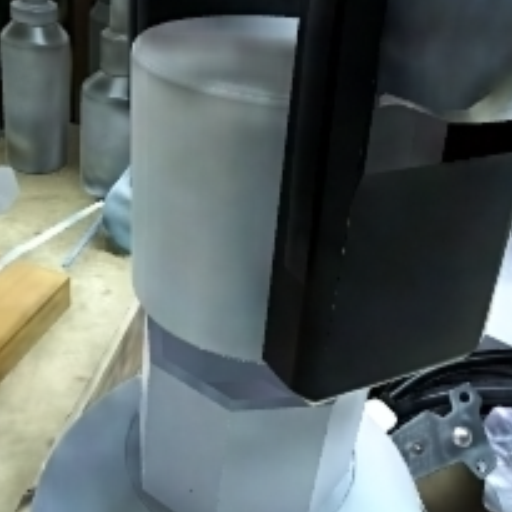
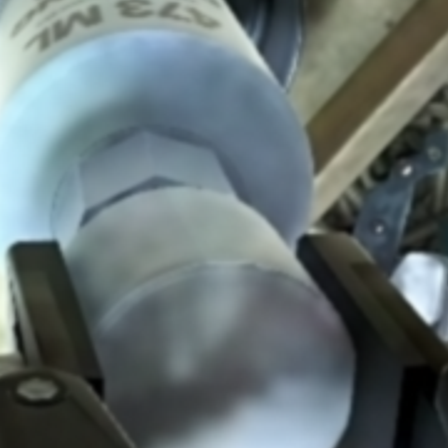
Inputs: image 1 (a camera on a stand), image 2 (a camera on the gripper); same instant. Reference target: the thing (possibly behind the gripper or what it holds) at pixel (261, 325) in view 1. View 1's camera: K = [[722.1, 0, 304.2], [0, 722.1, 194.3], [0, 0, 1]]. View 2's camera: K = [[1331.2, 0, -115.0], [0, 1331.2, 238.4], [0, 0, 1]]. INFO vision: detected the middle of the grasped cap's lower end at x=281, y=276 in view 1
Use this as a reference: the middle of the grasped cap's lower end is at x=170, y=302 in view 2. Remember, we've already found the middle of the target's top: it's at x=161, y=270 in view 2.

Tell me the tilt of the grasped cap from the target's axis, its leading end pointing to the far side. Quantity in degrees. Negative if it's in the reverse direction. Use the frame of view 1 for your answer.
-4.7

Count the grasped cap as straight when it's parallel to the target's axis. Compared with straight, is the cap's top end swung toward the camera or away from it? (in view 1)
The top end is swung away from the camera.

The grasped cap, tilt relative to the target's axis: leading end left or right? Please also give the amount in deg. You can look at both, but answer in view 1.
Right, 3.3°

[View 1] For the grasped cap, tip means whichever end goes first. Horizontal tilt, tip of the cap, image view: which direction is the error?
Right

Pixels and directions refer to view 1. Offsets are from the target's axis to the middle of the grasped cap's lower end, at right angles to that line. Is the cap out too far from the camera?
Yes

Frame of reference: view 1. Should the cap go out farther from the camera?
No
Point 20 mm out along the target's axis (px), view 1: x=285, y=169
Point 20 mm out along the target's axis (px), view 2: x=177, y=336
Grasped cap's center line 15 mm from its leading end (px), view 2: x=195, y=354
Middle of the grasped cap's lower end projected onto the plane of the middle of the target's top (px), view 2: x=165, y=283
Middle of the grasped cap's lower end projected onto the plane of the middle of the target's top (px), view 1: x=273, y=318

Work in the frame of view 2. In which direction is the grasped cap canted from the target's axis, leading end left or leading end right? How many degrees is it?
Left, 5.6°
